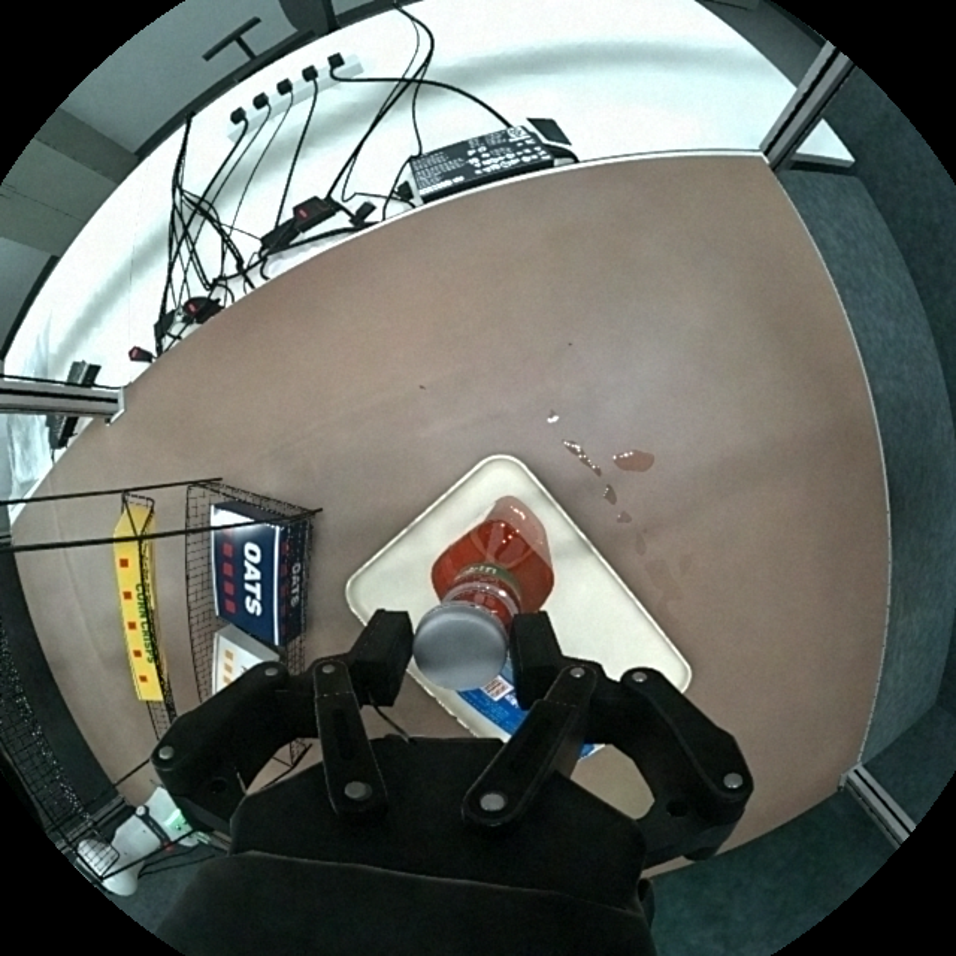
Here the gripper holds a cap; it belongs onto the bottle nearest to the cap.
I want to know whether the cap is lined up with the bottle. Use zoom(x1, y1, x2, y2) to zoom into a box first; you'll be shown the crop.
zoom(370, 540, 540, 710)
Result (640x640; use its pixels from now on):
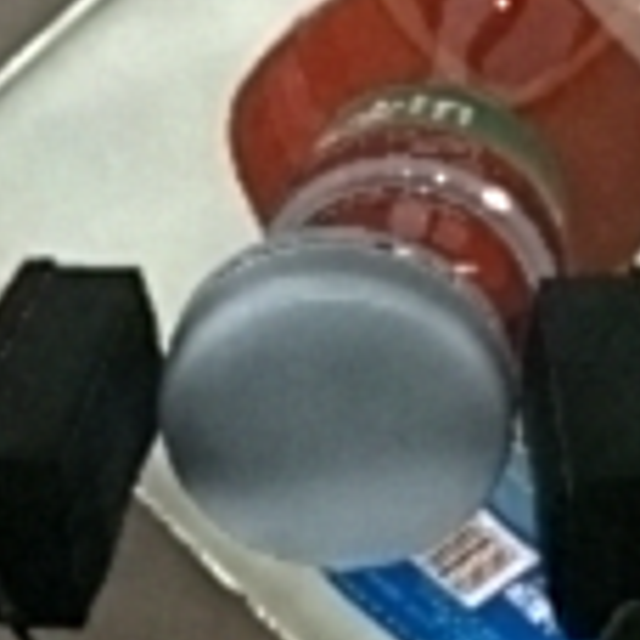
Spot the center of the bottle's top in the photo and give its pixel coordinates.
(390, 346)
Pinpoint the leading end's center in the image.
(340, 383)
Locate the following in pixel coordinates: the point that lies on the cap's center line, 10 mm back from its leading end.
(334, 428)
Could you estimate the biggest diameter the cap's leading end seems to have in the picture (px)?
348 px
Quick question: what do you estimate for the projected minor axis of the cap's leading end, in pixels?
294 px
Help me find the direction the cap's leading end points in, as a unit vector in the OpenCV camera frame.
[0.02, -0.10, 1.00]
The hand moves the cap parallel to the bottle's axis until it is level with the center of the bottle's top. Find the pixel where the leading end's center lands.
(361, 329)
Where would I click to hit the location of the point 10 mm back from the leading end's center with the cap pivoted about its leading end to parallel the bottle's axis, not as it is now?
(324, 424)
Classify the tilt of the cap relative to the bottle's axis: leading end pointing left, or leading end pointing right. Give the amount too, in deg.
left, 7°
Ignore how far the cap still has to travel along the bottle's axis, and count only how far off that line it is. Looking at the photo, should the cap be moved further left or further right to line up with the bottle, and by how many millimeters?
Further right, 4 mm
